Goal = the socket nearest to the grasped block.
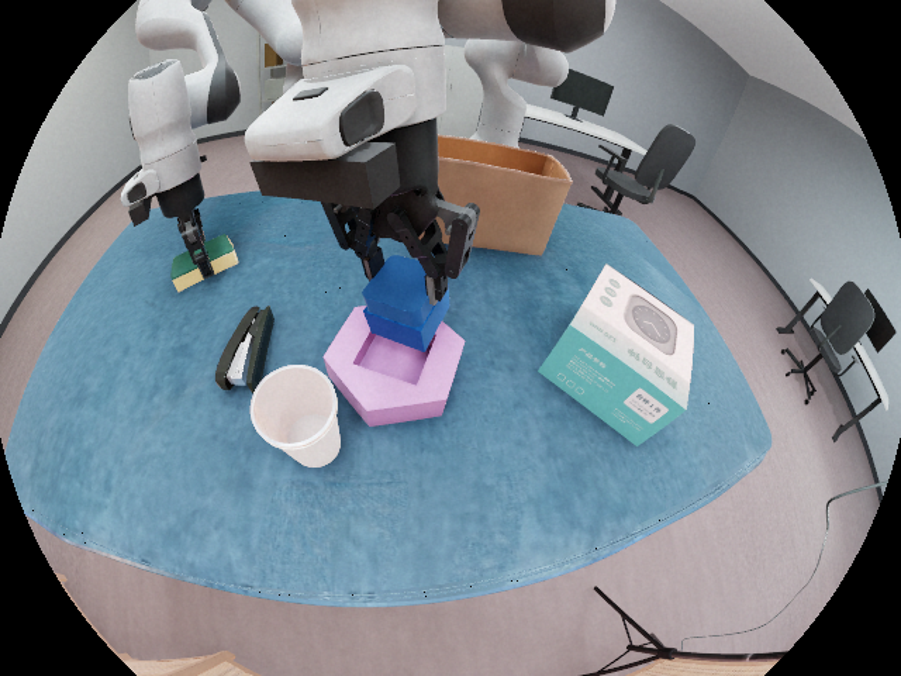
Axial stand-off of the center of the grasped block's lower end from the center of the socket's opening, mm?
Hard to tell at this size: probably 0 to 21 mm. A closer look would help.
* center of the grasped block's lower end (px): (410, 319)
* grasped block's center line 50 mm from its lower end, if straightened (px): (414, 285)
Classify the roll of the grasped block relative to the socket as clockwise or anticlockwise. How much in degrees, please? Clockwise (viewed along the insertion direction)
clockwise, 7.8°
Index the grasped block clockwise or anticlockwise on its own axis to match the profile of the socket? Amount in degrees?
anticlockwise, 7.8°
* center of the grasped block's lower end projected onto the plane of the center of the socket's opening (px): (410, 328)
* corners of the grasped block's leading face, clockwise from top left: (399, 290), (450, 306), (424, 352), (370, 332)
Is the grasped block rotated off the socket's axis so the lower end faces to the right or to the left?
right
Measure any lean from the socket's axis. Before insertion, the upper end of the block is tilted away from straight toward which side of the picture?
Left
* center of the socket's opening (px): (395, 348)
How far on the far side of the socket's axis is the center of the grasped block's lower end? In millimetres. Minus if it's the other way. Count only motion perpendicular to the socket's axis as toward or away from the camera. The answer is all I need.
29.6
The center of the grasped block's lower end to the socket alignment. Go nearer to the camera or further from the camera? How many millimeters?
nearer, 29.6 mm
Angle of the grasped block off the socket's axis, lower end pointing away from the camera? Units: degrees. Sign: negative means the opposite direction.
5.5
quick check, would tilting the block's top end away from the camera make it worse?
no
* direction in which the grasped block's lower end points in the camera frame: [0.03, 0.55, 0.84]
